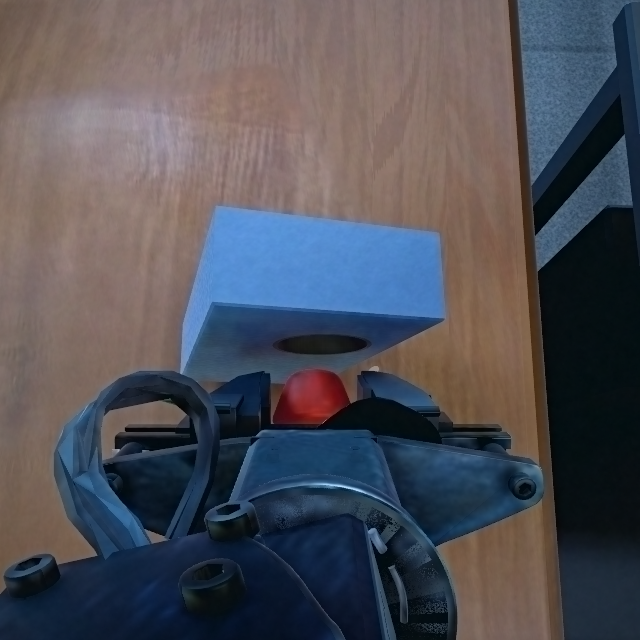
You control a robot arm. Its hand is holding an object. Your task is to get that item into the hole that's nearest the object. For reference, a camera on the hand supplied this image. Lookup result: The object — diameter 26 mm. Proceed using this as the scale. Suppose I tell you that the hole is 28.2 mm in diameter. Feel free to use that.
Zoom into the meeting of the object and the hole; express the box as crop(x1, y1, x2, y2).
crop(200, 280, 390, 470)
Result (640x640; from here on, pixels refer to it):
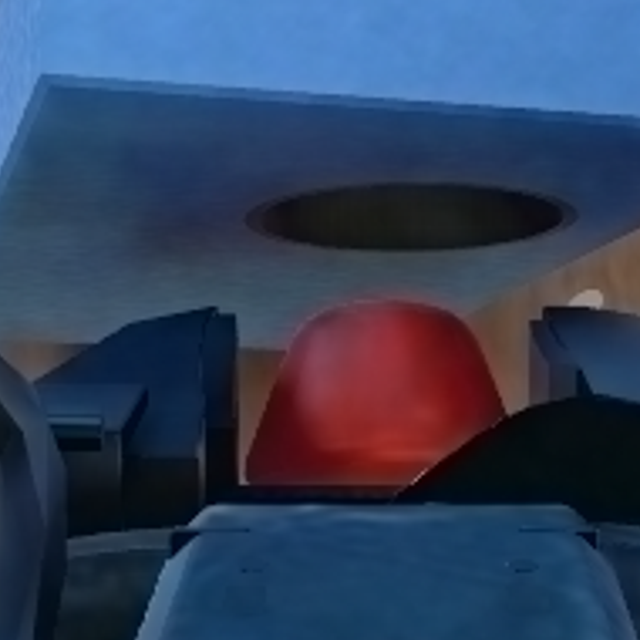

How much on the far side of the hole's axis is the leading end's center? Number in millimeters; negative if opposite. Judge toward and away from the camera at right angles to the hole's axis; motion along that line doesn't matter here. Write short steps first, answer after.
Leading end at (384, 309), hole at (411, 220)
Gap along the axis ≈ 6.9 mm
Pushed straight in, it lands at (383, 238)
Its miss has a component of 17.2 px farther from the camera
Scale that way ≈ 2.22 px/mm
Offset = 17.2 / 2.22 = 7.7 mm
Answer: 7.7

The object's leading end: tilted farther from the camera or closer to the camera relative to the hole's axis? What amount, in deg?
farther, 5°

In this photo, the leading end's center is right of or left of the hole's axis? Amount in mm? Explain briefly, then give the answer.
Leading end at (384, 309), hole at (411, 220)
Gap along the axis ≈ 6.9 mm
Pushed straight in, it lands at (383, 238)
Its miss has a component of 27.9 px left
Scale that way ≈ 10.6 px/mm
Offset = 27.9 / 10.6 = 2.6 mm
Answer: left, 2.6 mm
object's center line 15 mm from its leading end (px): (385, 466)
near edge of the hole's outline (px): (411, 185)
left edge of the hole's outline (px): (258, 222)
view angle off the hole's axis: 78°
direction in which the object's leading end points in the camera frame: [-0.01, -0.94, 0.34]
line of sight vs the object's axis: 75°
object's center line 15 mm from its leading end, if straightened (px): (386, 468)
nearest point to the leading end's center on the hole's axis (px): (412, 294)
